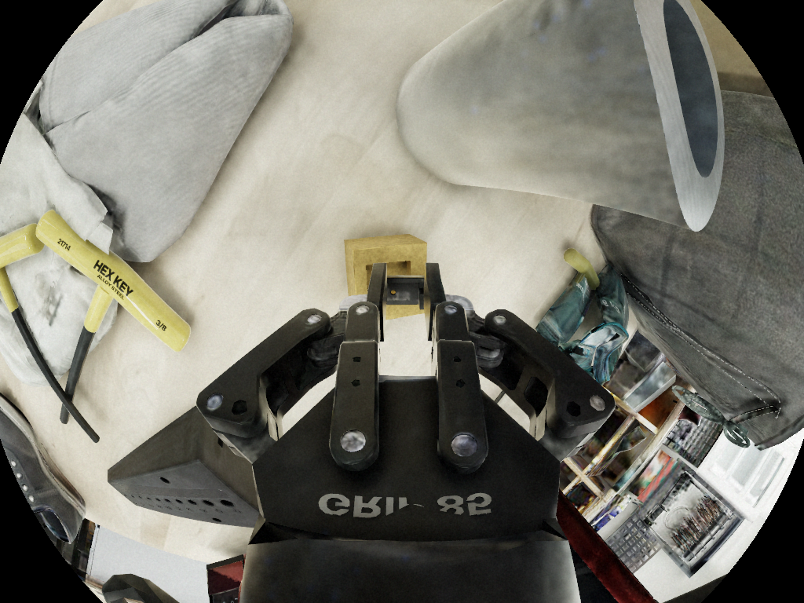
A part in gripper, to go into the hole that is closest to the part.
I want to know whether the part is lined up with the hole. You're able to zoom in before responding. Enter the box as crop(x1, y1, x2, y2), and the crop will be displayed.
crop(340, 230, 440, 330)
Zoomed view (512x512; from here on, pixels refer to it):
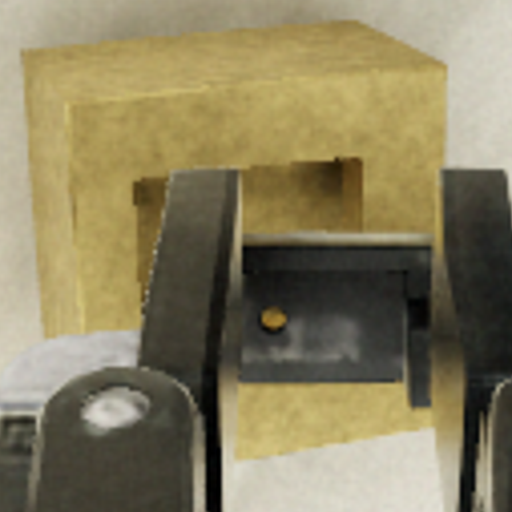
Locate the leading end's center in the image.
(333, 306)
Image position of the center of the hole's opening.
(253, 254)
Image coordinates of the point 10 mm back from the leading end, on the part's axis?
(335, 342)
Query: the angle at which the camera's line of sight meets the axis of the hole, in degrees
26°
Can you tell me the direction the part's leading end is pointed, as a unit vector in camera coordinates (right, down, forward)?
[-0.01, -0.40, 0.92]
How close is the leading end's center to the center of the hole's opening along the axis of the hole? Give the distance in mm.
12 mm
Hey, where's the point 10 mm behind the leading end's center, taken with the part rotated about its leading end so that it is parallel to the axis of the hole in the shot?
(369, 341)
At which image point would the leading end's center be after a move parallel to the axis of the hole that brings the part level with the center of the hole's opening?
(295, 268)
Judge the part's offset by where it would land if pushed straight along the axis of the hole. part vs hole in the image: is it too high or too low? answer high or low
low
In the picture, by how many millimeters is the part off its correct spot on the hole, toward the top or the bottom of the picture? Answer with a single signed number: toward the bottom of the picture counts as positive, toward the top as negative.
+2 mm
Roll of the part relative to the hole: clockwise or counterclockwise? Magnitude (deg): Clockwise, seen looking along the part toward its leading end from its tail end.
0°
